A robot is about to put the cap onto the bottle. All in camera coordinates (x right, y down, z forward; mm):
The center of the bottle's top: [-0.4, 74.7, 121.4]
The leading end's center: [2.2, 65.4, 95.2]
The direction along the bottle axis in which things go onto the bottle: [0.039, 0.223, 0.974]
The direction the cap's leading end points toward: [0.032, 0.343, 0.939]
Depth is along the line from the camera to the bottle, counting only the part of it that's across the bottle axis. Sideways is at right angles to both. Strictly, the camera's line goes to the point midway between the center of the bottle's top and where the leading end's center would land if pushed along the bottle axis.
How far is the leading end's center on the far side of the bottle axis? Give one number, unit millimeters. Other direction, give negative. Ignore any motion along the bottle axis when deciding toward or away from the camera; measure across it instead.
-3.5
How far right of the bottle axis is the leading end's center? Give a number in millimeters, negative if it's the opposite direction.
3.5
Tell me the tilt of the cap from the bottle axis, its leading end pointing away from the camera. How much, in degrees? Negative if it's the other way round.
7
